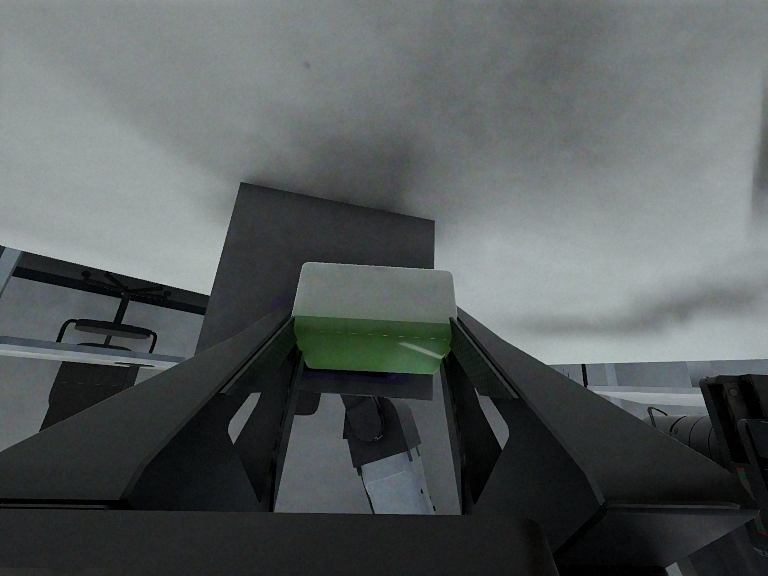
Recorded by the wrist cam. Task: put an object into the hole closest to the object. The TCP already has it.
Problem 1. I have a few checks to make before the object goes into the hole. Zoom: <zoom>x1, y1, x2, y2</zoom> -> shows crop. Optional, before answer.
<zoom>170, 150, 490, 470</zoom>
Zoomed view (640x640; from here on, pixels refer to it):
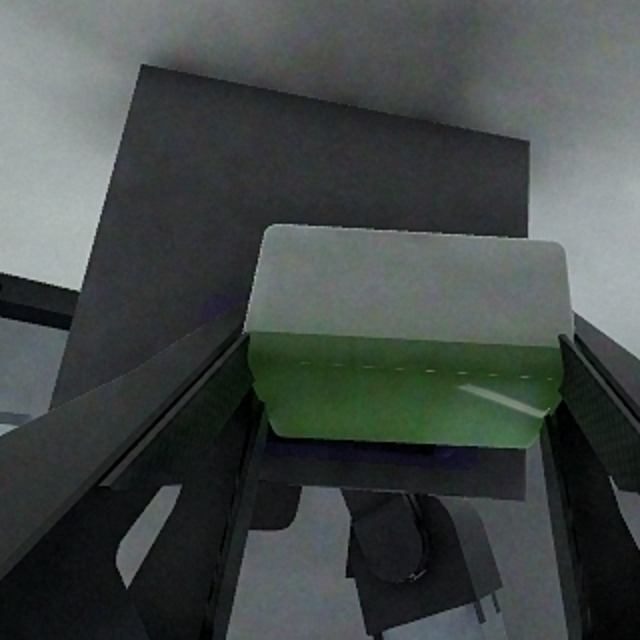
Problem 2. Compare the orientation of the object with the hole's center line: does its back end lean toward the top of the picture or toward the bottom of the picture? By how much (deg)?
14° up
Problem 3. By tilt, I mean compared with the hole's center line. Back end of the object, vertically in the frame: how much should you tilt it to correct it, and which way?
14°, down
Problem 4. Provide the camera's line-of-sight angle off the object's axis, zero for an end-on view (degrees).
23
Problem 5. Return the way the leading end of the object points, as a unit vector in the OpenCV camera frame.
[-0.06, 0.54, 0.84]
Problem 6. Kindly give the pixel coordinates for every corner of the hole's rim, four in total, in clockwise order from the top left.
[228, 306], [462, 336], [456, 457], [204, 436]
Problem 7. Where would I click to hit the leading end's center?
[407, 383]
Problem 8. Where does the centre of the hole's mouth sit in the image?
[343, 382]
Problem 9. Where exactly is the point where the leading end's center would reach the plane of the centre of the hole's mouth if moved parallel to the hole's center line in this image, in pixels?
[398, 389]
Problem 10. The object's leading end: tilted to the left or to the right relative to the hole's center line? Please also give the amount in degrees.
10° right
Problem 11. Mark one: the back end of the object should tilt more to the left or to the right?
right
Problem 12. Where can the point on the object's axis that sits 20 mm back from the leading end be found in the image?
[410, 341]
